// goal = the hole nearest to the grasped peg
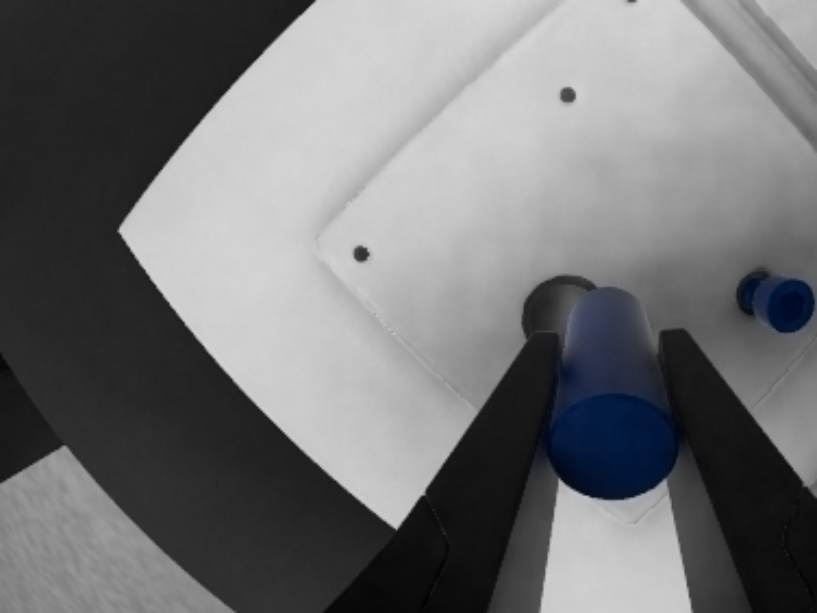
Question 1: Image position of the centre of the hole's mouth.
(566, 319)
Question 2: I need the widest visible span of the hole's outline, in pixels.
72 px
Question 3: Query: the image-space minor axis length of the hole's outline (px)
69 px
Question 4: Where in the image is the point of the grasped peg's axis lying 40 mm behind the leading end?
(611, 417)
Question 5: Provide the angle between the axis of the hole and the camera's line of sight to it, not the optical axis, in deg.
15°
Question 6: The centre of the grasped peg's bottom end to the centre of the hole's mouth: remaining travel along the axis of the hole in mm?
Can't tell exactly when looking along the axis: probably 12 to 26 mm. A side view would settle it.
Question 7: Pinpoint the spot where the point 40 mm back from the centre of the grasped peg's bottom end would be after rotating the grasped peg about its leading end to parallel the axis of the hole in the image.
(662, 390)
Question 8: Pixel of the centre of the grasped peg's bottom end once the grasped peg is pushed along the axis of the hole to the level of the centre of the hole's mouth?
(593, 305)
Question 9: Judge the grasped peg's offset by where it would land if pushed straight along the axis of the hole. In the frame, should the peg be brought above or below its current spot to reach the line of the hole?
Below
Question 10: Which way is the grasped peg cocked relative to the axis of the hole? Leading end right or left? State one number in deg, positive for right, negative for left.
10
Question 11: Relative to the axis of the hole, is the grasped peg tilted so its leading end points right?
yes
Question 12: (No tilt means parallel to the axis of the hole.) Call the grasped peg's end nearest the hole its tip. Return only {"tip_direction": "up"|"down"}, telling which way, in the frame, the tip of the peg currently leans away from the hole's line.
{"tip_direction": "up"}
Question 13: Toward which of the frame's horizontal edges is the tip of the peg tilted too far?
Toward the top edge
